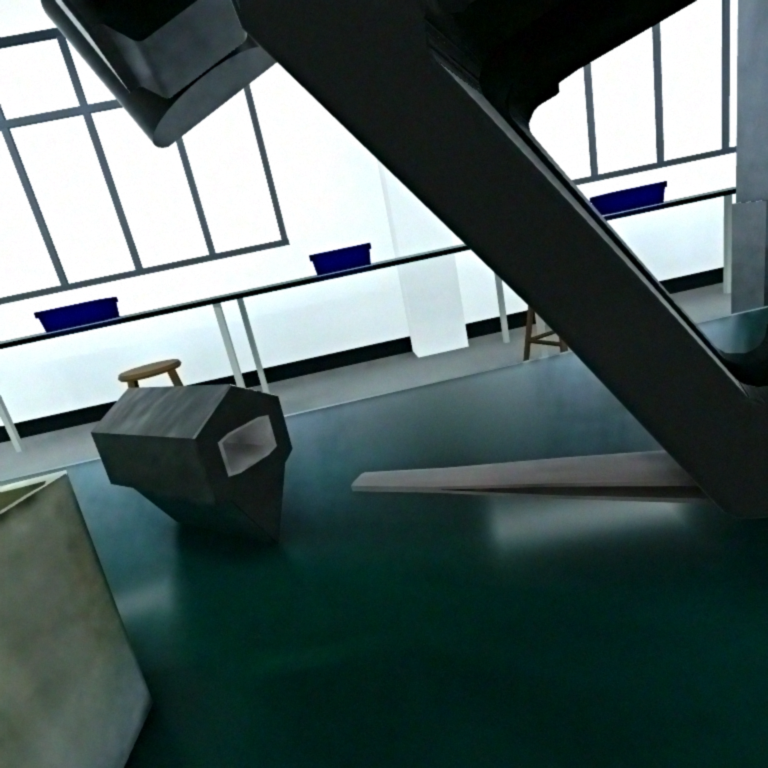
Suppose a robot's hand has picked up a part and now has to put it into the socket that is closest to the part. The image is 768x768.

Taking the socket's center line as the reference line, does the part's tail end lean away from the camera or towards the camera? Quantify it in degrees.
Away, 0.3 degrees
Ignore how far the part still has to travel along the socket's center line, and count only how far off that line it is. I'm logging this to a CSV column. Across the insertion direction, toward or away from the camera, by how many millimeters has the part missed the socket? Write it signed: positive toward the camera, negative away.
0.7
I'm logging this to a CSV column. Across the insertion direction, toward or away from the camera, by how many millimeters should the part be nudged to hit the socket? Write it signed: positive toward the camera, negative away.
-0.7
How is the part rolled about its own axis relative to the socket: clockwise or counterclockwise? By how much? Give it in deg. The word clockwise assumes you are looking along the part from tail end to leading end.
Clockwise, 0.1 degrees
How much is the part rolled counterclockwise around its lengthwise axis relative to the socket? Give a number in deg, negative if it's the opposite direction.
-0.1
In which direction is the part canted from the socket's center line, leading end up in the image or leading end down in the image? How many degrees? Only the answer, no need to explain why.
Down, 5.9 degrees
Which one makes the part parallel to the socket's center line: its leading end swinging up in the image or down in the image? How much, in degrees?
Up, 5.9 degrees
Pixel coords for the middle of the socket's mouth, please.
(249, 444)
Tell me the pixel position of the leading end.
(358, 481)
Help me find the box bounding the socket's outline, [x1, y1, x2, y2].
[221, 416, 274, 475]
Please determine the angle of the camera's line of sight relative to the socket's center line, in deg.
41.8 degrees
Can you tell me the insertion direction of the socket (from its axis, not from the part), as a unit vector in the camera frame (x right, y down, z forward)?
[-0.85, 0.02, 0.53]
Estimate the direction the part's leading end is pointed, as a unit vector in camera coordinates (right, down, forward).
[-0.85, 0.12, 0.51]
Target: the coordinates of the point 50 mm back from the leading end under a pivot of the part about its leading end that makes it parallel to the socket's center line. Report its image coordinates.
(667, 514)
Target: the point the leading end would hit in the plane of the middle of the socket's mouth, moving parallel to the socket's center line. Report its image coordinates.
(243, 469)
